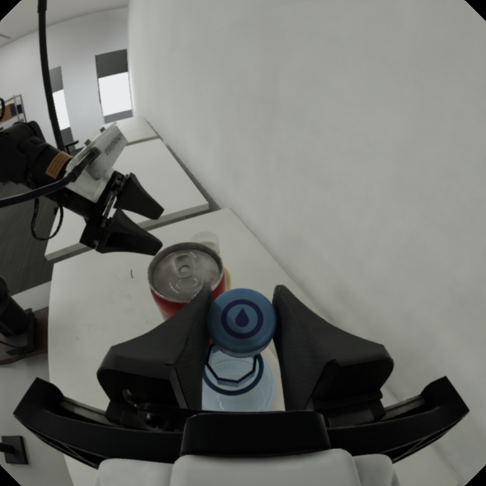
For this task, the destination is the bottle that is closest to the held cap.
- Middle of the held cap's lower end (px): (241, 326)
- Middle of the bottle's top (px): (231, 358)
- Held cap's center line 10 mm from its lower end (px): (242, 320)
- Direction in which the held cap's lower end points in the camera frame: [-0.03, 0.60, 0.80]
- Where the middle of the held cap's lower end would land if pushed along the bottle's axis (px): (241, 332)

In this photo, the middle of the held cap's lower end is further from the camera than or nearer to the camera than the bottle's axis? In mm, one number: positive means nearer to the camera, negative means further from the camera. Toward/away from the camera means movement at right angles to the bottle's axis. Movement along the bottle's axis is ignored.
-14.4

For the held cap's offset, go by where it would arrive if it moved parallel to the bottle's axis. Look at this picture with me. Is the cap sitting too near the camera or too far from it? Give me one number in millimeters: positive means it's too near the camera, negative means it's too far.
-14.4 mm

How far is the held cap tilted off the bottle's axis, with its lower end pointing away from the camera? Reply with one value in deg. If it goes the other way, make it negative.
11

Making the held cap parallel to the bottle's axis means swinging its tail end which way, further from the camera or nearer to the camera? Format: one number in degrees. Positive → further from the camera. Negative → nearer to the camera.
11
